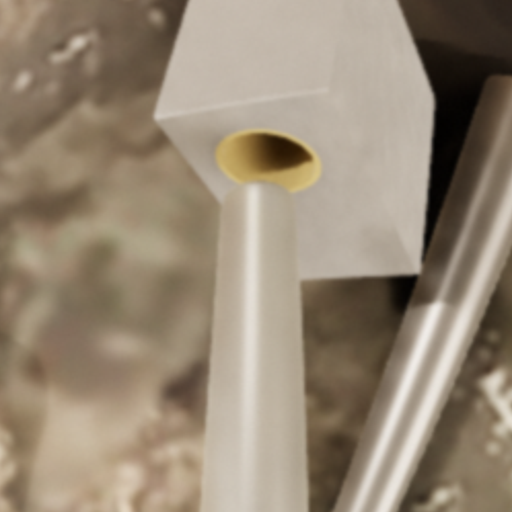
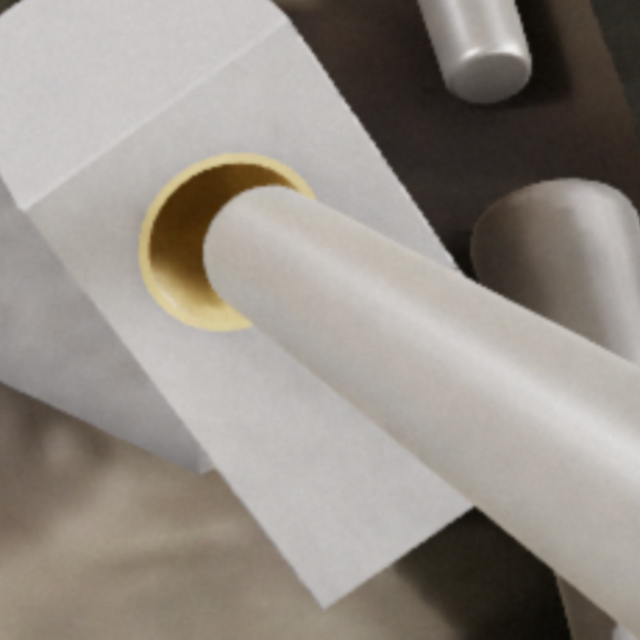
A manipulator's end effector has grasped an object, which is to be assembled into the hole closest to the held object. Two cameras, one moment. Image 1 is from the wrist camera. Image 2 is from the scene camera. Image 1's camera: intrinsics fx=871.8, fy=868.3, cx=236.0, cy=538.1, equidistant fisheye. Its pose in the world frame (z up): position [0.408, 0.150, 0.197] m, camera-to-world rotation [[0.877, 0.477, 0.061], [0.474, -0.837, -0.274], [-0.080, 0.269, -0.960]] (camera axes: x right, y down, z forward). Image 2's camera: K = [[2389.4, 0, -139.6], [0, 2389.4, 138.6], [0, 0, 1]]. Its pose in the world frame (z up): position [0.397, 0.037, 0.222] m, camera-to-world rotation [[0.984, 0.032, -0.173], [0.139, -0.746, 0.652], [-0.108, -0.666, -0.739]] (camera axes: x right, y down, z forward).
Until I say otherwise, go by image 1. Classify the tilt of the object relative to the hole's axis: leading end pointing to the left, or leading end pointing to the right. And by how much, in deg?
Left, 8°
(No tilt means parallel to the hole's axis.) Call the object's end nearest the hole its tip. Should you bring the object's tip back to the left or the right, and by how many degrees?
The right, 8°
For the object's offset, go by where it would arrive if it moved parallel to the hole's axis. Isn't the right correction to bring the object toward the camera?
No
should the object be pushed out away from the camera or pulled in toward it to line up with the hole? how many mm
pushed out away from the camera, 3.5 mm
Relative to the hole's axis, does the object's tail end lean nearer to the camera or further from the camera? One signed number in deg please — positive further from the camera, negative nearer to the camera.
-4
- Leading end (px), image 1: (259, 200)
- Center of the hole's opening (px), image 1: (268, 162)
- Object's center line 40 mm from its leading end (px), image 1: (255, 464)
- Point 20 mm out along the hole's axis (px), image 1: (246, 274)
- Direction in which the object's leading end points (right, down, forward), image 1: [0.02, -0.97, 0.26]
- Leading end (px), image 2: (259, 245)
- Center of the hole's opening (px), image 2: (231, 243)
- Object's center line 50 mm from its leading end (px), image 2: (607, 472)
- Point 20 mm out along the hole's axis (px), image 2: (304, 336)
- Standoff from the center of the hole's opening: 9.5 mm
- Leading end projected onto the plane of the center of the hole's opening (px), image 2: (226, 204)
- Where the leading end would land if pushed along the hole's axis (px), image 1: (269, 148)
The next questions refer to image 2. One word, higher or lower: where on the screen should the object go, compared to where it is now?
lower
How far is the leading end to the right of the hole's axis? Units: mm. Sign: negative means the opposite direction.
-0.6
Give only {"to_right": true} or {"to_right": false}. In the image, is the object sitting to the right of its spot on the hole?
{"to_right": false}
